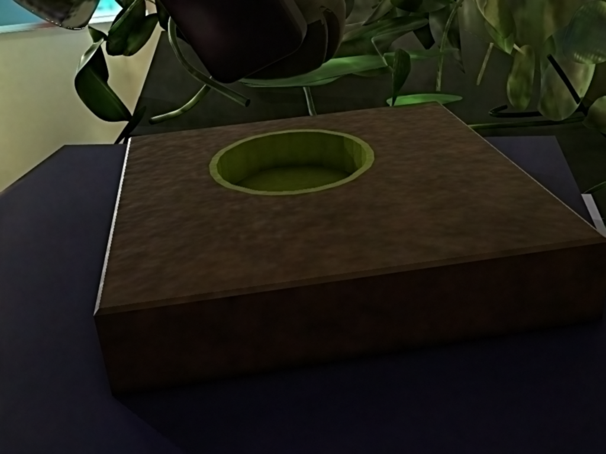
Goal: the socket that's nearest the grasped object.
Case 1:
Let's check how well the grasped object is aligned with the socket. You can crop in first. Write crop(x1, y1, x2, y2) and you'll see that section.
crop(110, 0, 460, 350)
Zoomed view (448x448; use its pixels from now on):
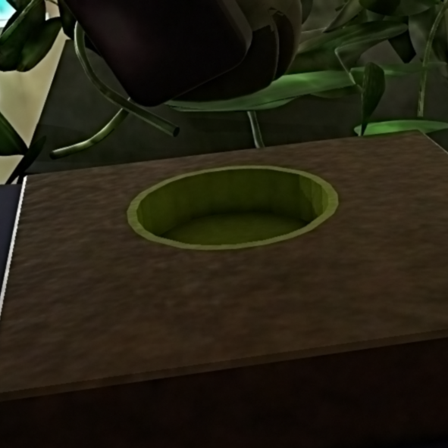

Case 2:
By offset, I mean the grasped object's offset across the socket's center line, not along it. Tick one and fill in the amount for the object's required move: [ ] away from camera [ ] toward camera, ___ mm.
Toward camera, 3.5 mm

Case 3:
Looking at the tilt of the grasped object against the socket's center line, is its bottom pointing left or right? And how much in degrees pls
4° left

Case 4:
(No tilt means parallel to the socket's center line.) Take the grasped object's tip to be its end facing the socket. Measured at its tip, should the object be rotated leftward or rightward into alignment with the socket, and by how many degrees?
Rightward, 4°

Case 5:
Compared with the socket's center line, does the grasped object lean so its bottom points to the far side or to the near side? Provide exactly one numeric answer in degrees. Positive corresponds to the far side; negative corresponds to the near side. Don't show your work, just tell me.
+13

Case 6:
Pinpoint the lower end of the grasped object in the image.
(200, 63)

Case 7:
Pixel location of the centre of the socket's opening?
(232, 202)

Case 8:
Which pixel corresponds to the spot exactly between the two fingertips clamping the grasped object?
(229, 33)

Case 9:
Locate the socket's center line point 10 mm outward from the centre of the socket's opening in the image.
(227, 153)

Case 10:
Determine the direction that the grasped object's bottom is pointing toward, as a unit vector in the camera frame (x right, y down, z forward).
[-0.01, 0.78, 0.62]

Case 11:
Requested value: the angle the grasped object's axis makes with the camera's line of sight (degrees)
65

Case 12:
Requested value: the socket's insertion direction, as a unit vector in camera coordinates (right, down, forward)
[0.07, 0.90, 0.43]

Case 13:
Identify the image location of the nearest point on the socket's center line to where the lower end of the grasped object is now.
(220, 65)

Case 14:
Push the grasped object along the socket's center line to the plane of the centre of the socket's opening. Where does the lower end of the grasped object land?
(213, 198)
